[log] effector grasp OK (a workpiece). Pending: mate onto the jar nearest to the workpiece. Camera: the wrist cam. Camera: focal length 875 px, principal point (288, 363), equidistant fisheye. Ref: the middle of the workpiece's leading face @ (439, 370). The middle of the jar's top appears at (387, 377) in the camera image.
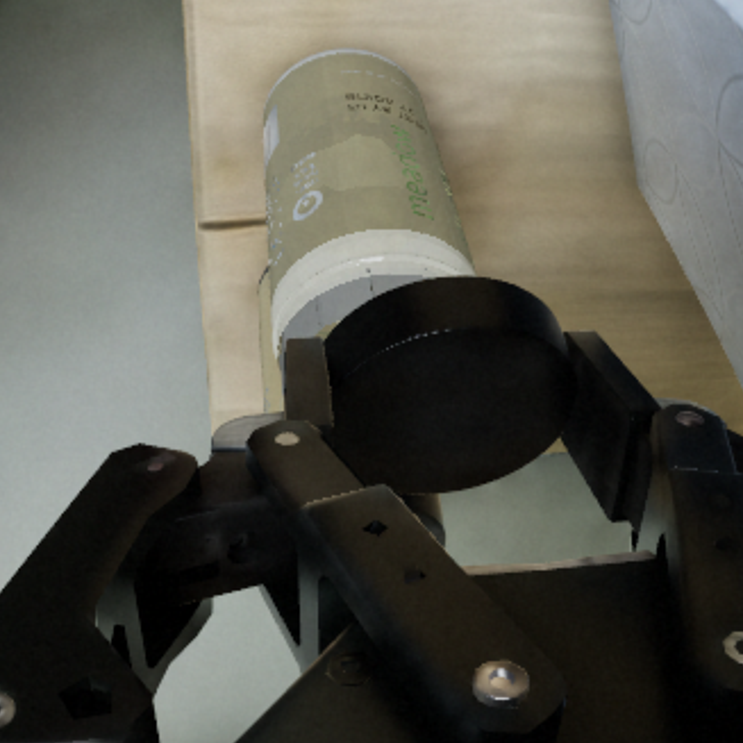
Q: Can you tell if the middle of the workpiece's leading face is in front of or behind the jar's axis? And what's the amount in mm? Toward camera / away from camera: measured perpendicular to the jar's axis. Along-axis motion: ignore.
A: In front, 6 mm

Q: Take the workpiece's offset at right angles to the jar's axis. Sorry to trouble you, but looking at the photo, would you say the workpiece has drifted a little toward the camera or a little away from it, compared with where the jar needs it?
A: toward

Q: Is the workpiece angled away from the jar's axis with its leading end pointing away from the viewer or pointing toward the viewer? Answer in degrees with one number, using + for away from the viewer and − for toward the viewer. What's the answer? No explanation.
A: 1.1

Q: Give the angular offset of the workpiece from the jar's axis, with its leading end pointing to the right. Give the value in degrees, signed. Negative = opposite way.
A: -0.5
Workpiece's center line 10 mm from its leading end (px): (448, 409)
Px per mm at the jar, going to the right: 4.8
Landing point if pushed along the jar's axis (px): (434, 348)
